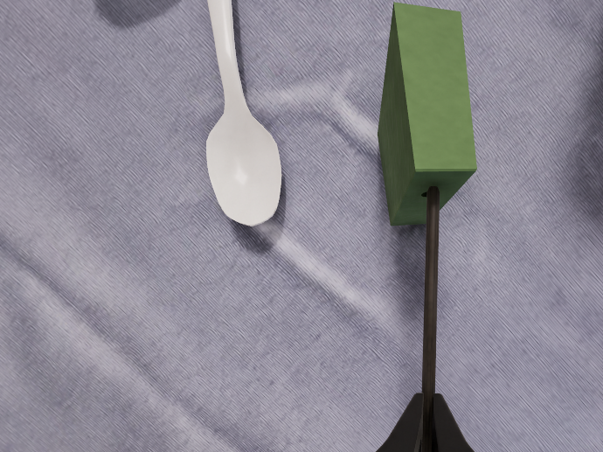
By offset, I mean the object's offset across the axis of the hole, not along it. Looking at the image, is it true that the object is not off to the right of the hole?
No
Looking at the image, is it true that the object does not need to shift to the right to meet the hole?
Yes
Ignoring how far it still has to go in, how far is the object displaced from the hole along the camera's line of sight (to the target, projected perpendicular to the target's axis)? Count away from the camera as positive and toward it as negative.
-8 mm
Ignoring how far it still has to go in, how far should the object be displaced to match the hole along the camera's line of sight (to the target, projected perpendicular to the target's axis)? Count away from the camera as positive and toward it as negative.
+8 mm
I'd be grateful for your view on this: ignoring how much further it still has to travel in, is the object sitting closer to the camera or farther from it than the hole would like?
closer
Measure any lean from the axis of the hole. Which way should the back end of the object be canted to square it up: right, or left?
It should be canted right.
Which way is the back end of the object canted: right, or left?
It's canted left.
